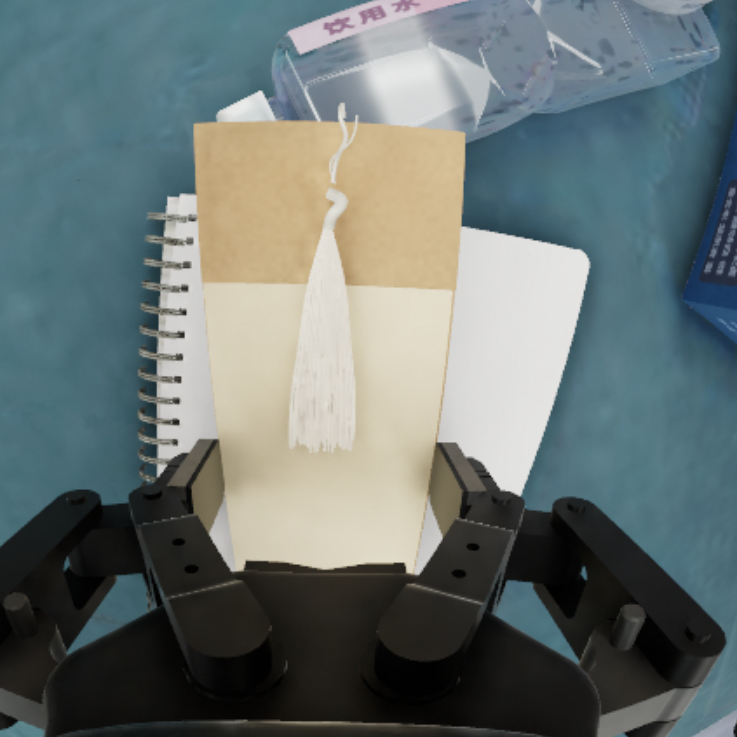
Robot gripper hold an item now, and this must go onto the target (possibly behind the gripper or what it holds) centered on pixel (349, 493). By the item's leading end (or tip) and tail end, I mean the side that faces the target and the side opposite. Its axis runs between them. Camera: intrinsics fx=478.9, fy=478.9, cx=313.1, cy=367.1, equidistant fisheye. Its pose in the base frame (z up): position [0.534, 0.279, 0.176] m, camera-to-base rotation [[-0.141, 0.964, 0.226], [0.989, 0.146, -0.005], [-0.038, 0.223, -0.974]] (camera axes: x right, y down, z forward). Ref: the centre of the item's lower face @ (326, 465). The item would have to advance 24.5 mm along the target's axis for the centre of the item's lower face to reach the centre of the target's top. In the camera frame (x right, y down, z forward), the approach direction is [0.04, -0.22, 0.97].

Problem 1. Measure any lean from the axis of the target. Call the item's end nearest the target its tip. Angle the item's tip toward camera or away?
away

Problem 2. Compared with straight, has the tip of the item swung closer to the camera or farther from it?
closer

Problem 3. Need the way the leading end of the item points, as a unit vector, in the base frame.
[-0.20, -0.03, -0.98]

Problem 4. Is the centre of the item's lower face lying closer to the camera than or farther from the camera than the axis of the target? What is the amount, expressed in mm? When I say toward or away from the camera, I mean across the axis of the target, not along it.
closer, 24 mm

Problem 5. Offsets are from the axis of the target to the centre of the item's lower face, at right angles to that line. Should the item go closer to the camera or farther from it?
Farther

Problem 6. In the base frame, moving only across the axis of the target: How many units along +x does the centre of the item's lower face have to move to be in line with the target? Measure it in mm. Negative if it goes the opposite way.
22

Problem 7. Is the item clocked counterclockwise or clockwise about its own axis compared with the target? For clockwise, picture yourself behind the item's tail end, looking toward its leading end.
counterclockwise

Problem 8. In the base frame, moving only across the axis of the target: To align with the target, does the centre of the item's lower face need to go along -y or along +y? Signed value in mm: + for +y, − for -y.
12

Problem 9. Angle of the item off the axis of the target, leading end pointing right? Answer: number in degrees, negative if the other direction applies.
1
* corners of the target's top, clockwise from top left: (180, 183), (589, 253), (455, 681), (160, 646)
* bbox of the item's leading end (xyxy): [195, 115, 464, 646]
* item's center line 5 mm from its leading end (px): (326, 474)
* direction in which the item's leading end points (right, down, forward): [0.04, -0.41, 0.91]
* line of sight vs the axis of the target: 28°
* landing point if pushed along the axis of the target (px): (327, 438)
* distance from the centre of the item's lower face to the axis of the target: 25 mm
